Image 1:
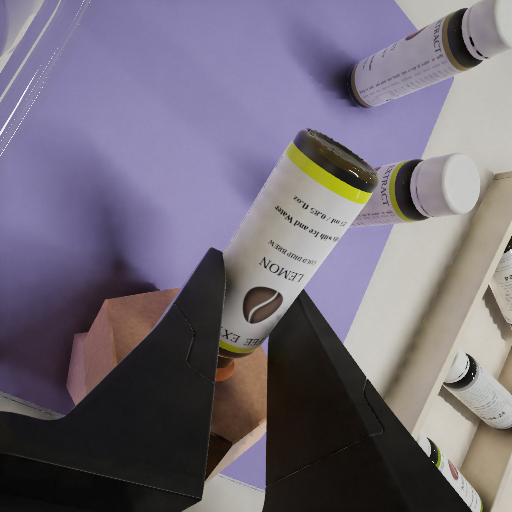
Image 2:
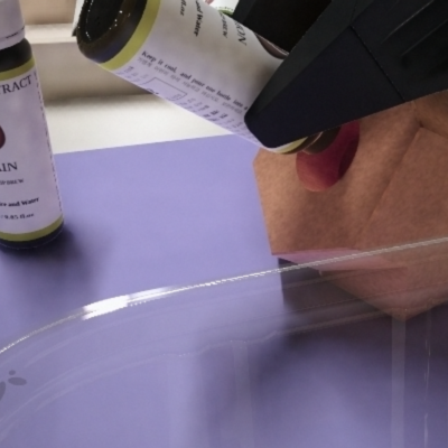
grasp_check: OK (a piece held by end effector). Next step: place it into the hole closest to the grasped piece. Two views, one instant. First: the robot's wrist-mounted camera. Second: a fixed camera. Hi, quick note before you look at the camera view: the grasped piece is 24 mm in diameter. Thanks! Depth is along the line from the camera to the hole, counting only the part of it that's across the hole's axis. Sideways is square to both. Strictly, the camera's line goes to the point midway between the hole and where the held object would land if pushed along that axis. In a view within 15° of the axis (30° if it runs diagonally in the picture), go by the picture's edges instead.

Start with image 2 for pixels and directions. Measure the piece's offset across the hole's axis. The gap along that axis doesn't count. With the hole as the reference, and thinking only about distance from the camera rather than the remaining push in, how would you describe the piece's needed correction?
Further from the camera
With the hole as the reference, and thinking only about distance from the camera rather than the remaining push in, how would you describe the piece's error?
Closer to the camera than the target
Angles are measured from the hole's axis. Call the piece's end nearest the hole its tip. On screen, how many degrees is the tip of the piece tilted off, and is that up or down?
4°, down
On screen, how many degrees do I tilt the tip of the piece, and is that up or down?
4°, up
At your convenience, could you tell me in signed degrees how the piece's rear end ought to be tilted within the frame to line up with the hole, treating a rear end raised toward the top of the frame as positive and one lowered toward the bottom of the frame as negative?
-4°
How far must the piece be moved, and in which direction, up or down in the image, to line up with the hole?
4.5 mm down
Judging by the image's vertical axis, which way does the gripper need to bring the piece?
Down
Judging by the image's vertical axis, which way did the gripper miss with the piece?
Up
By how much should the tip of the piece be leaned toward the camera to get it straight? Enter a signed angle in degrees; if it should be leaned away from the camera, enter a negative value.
3°
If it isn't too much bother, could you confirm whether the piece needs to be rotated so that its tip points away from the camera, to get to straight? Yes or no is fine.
No
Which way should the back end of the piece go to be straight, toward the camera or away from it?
Away from the camera, by 3°.
